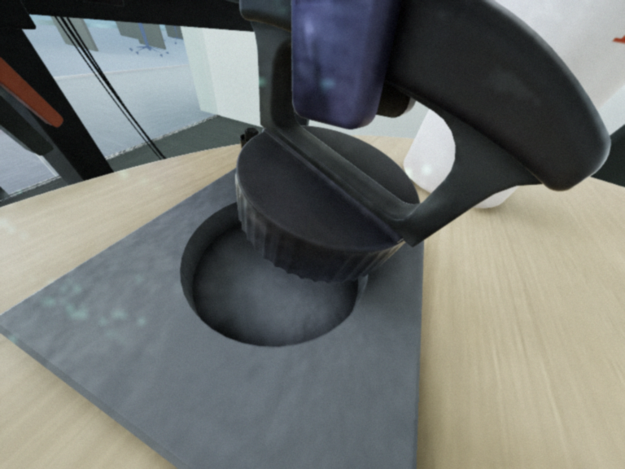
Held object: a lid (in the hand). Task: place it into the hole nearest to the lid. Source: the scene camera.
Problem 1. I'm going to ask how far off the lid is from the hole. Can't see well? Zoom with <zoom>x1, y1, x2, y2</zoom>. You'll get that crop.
<zoom>70, 30, 460, 420</zoom>
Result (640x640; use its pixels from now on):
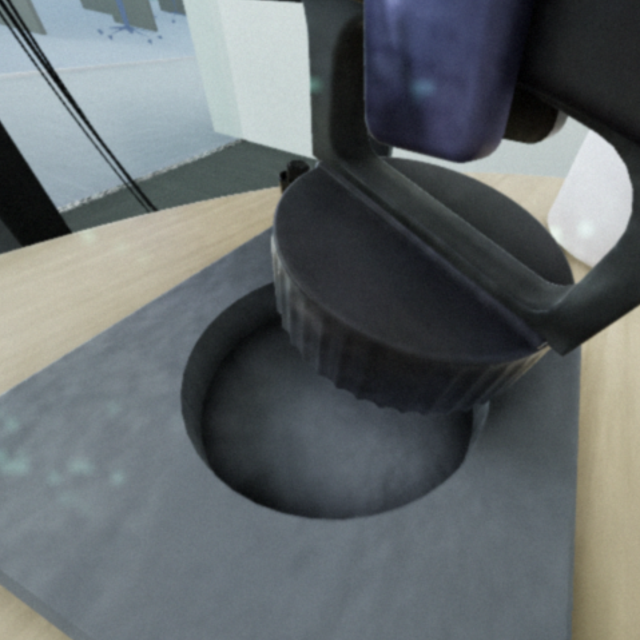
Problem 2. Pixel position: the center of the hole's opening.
x=347, y=357
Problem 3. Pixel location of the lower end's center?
x=410, y=296
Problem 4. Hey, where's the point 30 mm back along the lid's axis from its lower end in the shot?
x=446, y=195
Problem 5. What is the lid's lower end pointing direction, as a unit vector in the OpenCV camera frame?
[-0.21, 0.59, 0.78]
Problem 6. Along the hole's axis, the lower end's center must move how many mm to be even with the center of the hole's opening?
8 mm
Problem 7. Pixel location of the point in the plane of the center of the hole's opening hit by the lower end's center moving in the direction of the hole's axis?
x=406, y=317
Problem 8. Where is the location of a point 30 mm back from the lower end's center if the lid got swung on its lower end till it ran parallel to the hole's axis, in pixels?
x=433, y=185
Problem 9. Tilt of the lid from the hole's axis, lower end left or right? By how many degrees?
Left, 5°
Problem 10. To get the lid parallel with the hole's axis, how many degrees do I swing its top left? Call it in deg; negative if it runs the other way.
5
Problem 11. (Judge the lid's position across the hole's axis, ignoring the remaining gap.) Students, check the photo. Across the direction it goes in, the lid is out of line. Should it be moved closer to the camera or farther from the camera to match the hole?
Closer
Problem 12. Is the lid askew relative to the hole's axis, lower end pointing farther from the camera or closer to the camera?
Farther
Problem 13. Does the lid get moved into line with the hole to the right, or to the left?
left
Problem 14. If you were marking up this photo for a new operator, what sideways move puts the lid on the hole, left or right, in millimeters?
Left, 14 mm
